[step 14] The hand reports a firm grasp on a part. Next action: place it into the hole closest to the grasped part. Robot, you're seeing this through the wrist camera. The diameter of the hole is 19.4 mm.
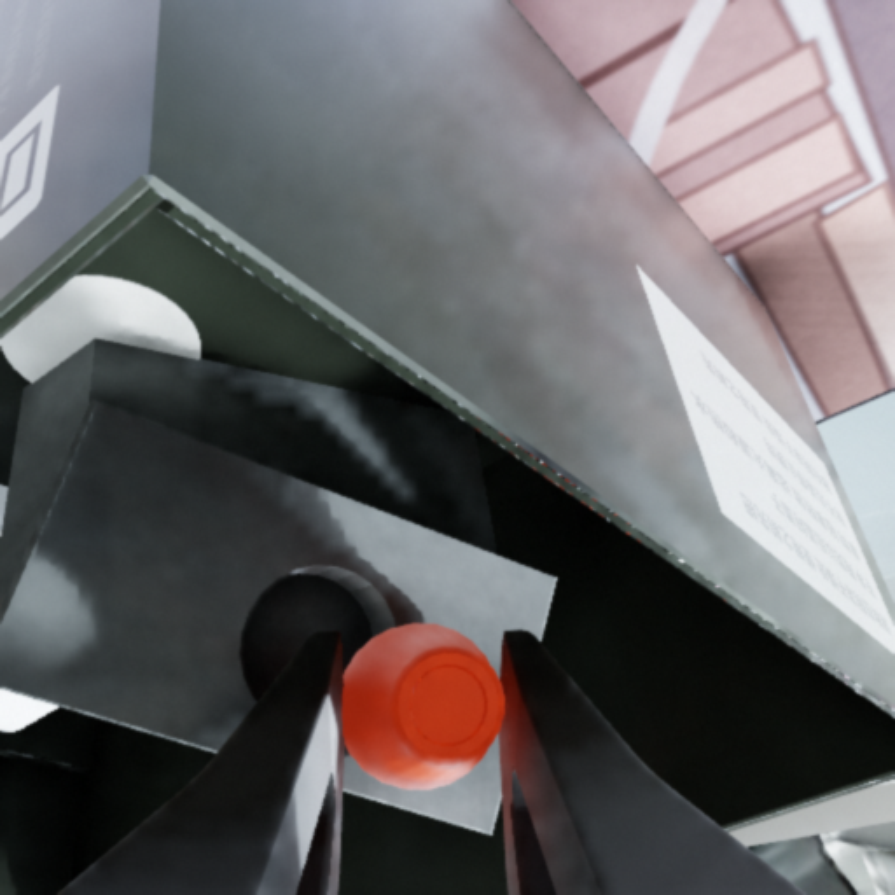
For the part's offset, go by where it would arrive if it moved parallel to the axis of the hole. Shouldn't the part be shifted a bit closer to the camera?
Yes
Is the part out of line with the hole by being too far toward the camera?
No
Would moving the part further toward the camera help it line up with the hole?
Yes
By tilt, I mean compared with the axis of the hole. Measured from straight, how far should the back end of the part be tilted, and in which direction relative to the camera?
15°, away from the camera
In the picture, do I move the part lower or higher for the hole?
Move it higher in the picture.
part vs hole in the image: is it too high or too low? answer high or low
low
